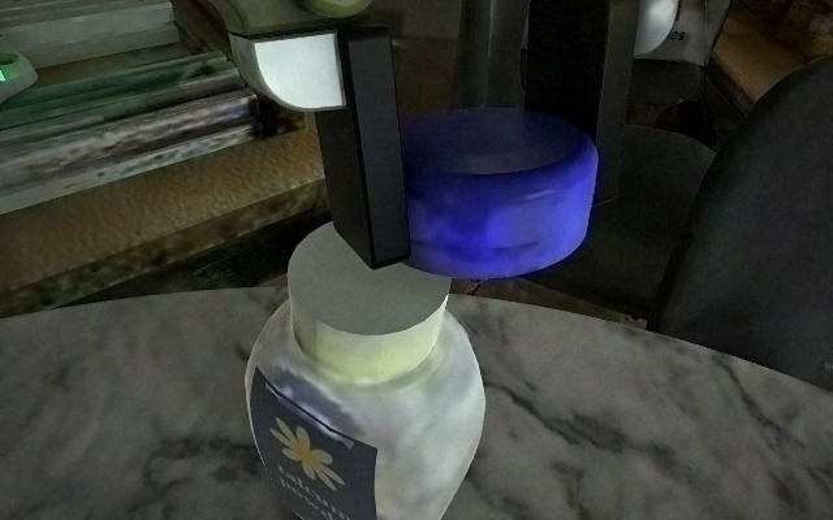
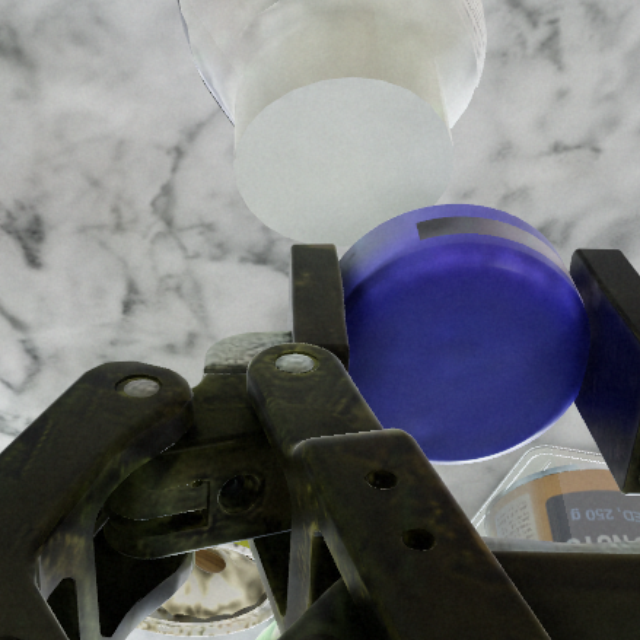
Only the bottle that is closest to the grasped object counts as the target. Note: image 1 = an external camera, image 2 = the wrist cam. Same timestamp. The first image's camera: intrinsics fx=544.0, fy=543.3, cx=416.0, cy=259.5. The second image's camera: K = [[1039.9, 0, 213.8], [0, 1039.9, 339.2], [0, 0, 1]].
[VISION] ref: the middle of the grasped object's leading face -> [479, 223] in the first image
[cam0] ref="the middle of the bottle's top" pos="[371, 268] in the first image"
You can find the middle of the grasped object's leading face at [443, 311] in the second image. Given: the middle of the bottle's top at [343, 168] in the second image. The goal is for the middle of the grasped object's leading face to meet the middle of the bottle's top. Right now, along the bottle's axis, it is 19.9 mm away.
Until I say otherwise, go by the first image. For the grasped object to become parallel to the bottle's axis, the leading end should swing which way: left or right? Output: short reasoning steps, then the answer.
Leading end at [479, 223]
10 mm back along its center line: [480, 175]
If it were straight, that would be at [489, 182]
The difference has a component of 9.2 px left
At about 5.54 px/mm, that's 9.2 / 5.54 = 1.7 mm
Its tail end leans asin(1.7 / 10) = 10° that way, so its leading end points right
Answer: Left

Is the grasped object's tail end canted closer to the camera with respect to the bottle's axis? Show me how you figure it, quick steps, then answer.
If it were straight, the grasped object would be seen about 49° from end-on
It's seen about 62° from end-on
Its tail end leans 62 - 49 = 13° farther from the camera, so its leading end points closer to the camera
Answer: No

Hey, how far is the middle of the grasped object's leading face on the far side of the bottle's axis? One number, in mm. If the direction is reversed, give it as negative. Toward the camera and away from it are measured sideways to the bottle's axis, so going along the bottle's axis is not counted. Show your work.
The first image: leading end at [479, 223], bottle at [371, 268]
The second image: leading end at [443, 311], bottle at [343, 168]
Let g be the gap along the axis, d the offset away from the first image's camera, and s the offset to the right in the first image
s ≈ 20.9 mm
In the first image it looks 9.6 mm out along the axis: 0.68 g + 0.73 d - 0.09 s = 9.6
In the second image it looks 24.6 mm out along the axis: 0.63 g - 0.59 d + 0.5 s = 24.6
Solving: g = 19.9 mm, d = -2.8 mm
Answer: -2.8
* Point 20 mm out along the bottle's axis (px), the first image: [374, 199]
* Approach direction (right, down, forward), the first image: [-0.09, 0.69, 0.72]
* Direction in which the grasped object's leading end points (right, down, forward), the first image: [0.05, 0.85, 0.53]
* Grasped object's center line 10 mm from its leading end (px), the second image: [451, 343]
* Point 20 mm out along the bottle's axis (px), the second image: [349, 251]
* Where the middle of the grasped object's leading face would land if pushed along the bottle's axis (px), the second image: [430, 228]
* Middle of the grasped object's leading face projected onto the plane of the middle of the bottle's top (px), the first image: [463, 290]

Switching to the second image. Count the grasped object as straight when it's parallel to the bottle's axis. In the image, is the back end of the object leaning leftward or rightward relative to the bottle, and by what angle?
Rightward, 2°

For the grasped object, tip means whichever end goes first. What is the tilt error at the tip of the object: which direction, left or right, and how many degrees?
Left, 2°

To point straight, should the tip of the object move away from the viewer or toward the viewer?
toward

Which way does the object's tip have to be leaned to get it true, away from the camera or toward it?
Toward
